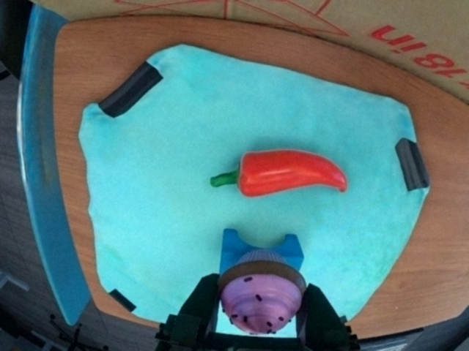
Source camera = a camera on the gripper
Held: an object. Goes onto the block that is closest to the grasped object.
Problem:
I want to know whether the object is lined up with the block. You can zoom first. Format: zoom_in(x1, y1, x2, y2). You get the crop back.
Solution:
zoom_in(180, 161, 370, 351)
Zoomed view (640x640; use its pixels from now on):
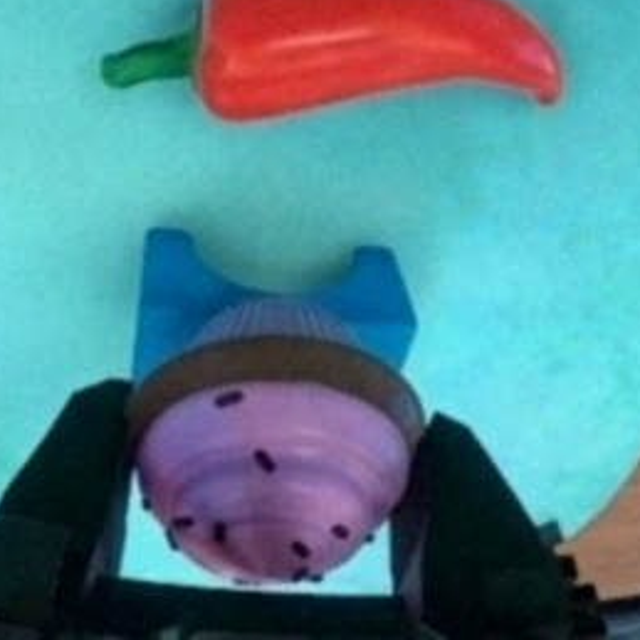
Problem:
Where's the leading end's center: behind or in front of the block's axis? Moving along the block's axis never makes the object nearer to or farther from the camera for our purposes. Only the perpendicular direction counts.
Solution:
In front
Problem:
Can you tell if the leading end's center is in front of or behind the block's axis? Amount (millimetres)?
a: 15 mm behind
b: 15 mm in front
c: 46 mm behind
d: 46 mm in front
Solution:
b
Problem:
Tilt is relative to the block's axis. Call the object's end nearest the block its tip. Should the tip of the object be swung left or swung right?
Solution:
It should be swung left.
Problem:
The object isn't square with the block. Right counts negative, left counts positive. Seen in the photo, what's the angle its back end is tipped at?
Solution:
4.3°
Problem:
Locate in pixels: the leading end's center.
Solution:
(276, 352)
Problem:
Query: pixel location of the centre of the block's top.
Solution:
(273, 370)
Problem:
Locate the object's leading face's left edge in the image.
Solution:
(196, 355)
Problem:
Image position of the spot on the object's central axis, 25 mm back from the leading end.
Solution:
(273, 451)
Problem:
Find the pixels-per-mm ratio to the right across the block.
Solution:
4.7
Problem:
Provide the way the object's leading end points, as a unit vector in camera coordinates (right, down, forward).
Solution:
[0.11, -0.38, 0.92]
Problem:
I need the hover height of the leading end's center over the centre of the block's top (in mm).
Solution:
10
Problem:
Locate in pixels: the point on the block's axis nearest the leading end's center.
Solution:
(276, 403)
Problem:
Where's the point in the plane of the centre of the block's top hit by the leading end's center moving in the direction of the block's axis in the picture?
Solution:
(273, 320)
